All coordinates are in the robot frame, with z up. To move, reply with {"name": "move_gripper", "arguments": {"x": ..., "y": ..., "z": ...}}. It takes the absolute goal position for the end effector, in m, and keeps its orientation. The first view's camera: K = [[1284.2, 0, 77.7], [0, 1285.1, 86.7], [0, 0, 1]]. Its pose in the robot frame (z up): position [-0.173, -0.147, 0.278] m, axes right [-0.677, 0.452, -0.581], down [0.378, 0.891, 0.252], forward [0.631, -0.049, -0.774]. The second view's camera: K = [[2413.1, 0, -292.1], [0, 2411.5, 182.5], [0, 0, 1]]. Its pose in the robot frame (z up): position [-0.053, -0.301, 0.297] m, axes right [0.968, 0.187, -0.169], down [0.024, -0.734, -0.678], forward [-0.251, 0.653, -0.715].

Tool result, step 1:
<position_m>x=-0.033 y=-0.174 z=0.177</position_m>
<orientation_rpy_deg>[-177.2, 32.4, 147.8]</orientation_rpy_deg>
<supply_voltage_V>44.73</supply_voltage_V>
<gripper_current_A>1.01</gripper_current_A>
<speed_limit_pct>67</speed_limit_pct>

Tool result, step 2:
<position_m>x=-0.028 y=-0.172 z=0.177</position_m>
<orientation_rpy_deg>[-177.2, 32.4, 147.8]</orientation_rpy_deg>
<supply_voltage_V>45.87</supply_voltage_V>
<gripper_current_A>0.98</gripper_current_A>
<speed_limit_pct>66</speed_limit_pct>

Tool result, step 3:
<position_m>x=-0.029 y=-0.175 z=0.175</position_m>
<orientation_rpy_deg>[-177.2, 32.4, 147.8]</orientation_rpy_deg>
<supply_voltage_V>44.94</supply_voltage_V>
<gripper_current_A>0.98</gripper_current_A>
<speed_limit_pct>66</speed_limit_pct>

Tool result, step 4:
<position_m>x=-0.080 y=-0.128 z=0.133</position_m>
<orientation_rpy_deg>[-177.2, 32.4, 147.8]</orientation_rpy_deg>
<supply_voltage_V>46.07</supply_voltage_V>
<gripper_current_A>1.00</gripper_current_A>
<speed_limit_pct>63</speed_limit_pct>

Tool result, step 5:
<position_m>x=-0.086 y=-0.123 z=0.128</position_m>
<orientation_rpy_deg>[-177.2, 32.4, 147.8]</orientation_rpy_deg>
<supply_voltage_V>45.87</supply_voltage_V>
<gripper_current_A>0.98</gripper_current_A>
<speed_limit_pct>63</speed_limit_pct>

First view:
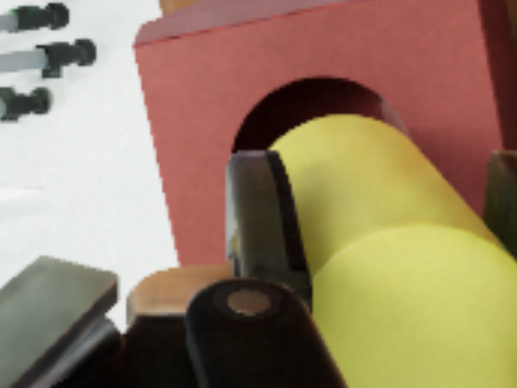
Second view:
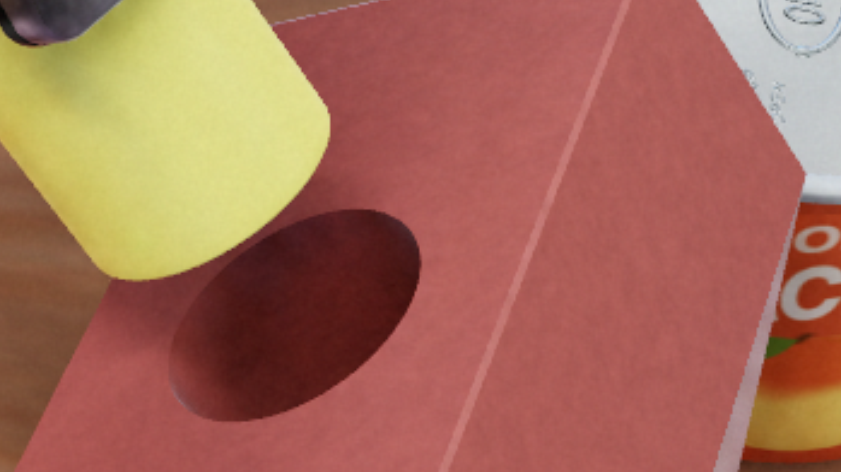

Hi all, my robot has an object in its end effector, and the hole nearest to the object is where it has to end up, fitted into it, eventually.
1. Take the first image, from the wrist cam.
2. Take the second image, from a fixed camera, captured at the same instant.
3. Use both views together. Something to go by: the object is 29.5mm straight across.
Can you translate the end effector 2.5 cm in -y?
{"name": "move_gripper", "arguments": {"x": -0.086, "y": -0.148, "z": 0.128}}
